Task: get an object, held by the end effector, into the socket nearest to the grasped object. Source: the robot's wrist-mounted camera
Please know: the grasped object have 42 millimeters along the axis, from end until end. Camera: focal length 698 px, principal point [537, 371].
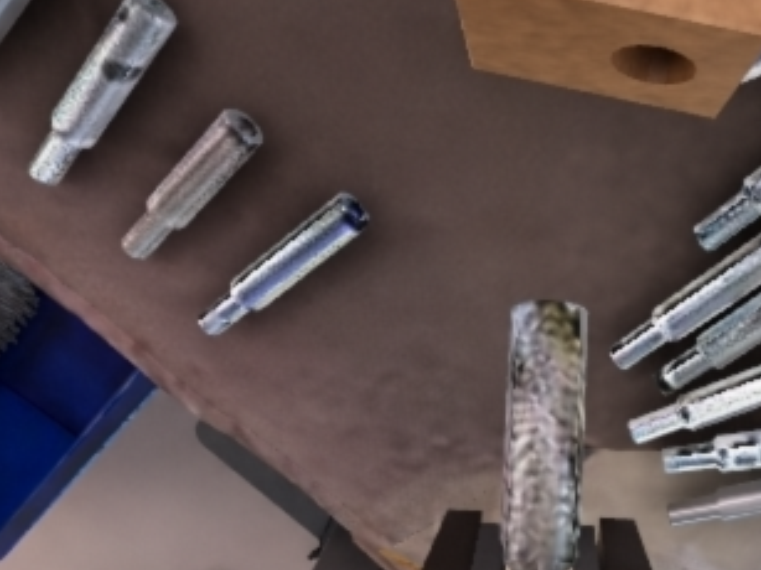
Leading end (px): [549, 308]
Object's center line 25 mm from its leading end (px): [540, 528]
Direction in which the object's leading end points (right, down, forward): [0.04, -0.99, 0.14]
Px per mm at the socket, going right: 8.9
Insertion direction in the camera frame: [0.20, -0.98, -0.03]
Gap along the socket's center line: 29 mm
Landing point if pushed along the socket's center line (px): [601, 61]

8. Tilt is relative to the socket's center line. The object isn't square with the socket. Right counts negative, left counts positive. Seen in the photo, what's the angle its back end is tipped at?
-9°

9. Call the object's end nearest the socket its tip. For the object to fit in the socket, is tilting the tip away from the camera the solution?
No

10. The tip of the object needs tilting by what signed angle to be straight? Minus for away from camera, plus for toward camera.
+10°

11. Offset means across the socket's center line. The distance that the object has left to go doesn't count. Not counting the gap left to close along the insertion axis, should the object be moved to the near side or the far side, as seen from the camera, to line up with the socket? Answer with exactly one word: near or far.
near

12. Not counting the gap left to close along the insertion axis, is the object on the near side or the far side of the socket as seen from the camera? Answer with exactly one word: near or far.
far

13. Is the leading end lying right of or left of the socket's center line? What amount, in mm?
Left, 6 mm
